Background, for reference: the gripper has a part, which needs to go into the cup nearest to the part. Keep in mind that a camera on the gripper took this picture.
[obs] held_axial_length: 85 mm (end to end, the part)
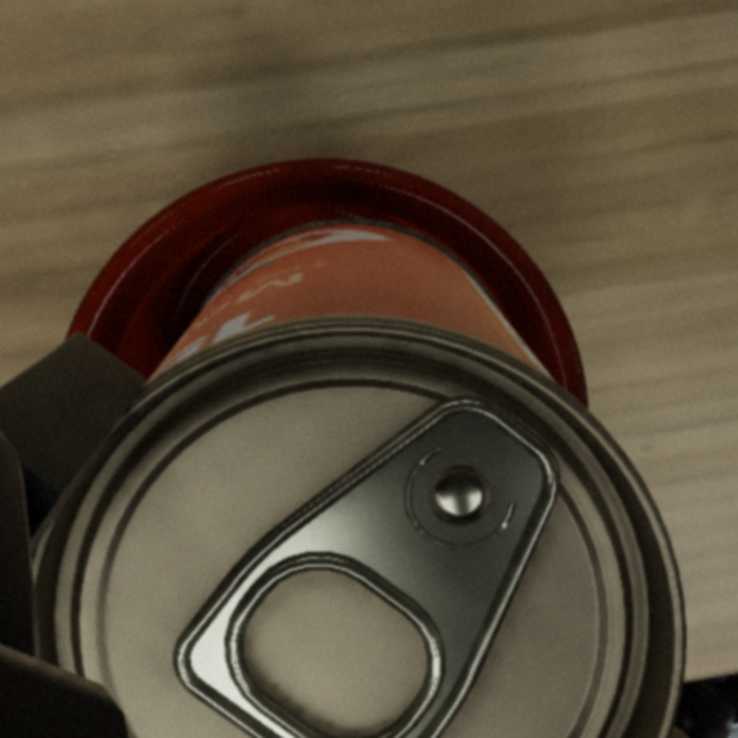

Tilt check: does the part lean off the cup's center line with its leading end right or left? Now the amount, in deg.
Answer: Right, 2.3 deg
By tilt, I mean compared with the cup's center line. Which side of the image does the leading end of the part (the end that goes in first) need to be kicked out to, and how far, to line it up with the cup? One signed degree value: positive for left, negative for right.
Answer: 2.3°
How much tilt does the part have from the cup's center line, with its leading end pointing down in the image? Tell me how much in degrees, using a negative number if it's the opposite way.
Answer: -3.2
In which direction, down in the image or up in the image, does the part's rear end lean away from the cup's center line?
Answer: Down
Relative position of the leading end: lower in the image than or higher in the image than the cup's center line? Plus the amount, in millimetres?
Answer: Higher, 9.6 mm
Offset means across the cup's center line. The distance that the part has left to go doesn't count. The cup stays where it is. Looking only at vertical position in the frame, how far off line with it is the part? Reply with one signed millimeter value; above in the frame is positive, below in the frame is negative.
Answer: +9.6 mm
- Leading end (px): [349, 383]
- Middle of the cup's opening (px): [322, 430]
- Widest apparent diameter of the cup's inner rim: 493 px
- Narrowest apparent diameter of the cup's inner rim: 481 px
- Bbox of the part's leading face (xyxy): [184, 217, 516, 543]
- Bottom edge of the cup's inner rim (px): [322, 673]
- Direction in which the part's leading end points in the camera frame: [0.00, -0.09, 1.00]
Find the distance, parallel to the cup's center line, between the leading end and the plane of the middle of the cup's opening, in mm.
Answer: Unclear when looking along the axis: about 5 to 24 mm. A look from the side would help.
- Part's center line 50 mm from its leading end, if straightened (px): [368, 468]
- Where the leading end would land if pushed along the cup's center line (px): [347, 373]
